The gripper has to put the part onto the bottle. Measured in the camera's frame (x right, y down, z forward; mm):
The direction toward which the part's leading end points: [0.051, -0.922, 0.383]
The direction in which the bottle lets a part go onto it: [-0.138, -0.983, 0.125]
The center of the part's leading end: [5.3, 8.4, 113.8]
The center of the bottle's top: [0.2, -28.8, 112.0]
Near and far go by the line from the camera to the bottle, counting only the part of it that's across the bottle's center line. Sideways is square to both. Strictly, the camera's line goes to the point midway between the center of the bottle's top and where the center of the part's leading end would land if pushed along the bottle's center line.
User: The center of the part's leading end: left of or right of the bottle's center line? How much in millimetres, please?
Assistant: left, 0.4 mm

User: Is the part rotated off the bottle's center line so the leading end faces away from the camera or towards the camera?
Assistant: away

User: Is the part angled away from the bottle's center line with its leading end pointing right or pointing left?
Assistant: right

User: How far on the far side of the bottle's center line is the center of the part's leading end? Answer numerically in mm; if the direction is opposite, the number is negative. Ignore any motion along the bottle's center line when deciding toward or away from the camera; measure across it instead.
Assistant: +6.4
